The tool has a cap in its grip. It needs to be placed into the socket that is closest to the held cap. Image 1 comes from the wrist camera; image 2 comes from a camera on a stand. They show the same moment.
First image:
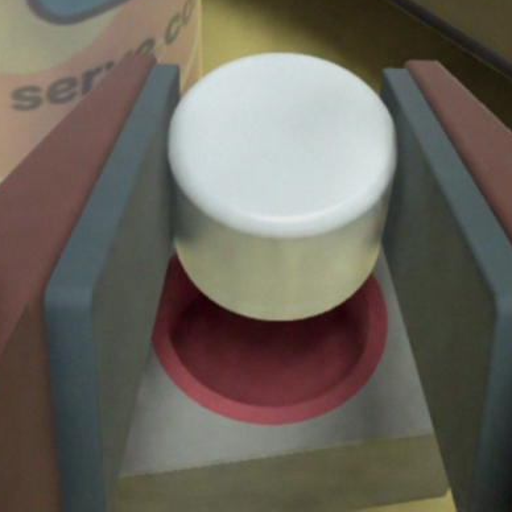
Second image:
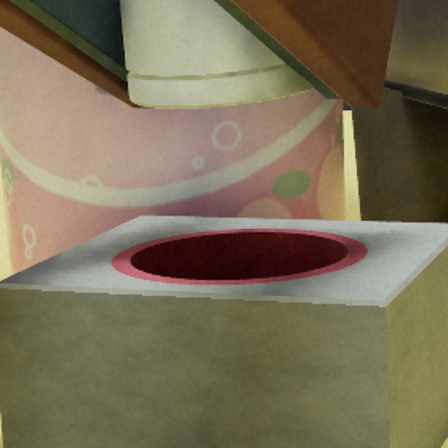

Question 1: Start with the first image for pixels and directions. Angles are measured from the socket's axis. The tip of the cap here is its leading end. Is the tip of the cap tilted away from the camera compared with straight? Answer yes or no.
yes
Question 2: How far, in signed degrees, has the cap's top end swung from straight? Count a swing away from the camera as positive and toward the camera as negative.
-4°
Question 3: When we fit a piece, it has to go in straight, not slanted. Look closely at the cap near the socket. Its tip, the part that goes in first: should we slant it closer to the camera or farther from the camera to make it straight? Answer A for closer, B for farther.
A
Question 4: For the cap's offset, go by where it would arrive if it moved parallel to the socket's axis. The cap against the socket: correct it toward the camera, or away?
away
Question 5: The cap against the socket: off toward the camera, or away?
toward the camera
